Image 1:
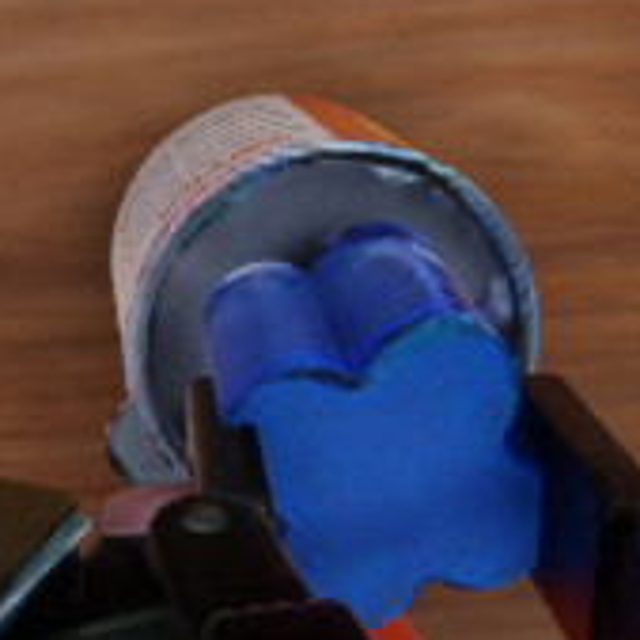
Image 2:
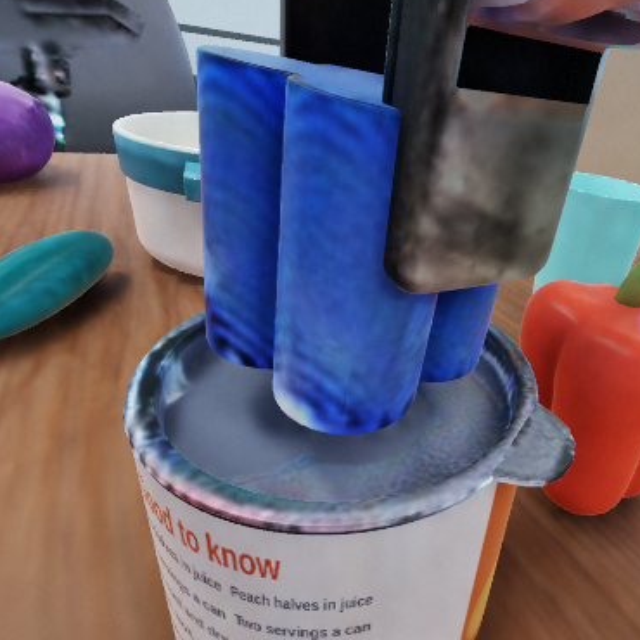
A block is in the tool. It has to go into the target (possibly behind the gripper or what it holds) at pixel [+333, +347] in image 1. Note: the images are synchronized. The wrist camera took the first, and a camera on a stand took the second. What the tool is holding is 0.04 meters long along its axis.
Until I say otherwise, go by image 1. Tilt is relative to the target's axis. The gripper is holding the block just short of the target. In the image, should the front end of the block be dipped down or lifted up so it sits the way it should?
down
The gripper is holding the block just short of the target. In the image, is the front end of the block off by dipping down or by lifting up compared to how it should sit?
up
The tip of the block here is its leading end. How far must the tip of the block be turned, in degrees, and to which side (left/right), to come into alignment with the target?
4 degrees, left
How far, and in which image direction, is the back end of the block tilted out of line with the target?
4° to the left
